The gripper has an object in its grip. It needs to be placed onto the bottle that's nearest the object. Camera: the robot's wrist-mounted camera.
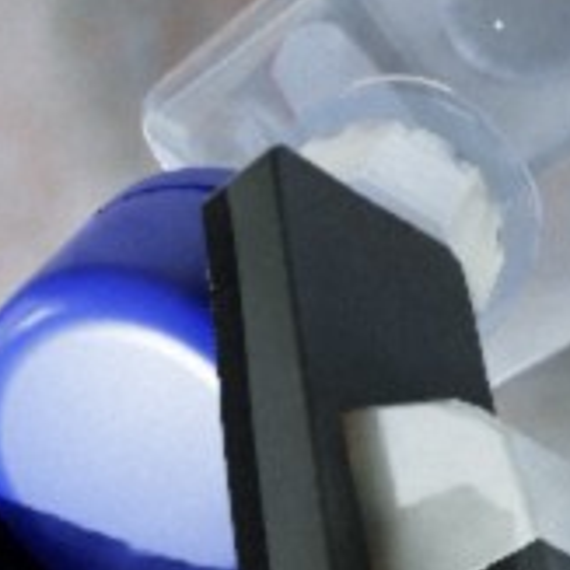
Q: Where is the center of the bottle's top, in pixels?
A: [348, 289]

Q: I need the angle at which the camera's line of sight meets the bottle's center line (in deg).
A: 22 degrees

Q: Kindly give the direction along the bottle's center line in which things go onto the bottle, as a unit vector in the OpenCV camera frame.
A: [0.34, -0.22, 0.91]

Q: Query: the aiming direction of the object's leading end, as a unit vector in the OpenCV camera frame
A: [0.43, -0.33, 0.84]

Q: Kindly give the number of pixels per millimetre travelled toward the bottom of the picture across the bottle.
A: 9.5

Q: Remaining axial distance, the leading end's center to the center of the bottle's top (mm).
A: 25.2 mm

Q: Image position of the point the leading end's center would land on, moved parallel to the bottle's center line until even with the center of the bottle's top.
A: [295, 248]

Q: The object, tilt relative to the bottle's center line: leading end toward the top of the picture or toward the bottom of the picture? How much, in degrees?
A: Up, 7 degrees

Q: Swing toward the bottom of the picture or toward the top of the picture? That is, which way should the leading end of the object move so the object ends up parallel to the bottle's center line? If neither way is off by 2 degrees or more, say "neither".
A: Down

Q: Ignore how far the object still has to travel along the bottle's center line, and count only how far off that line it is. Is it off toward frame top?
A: Yes

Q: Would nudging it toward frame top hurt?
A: Yes

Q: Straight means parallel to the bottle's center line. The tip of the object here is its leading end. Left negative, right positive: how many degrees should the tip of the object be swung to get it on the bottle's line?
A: -6°

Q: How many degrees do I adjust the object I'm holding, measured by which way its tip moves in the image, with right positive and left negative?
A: -6°
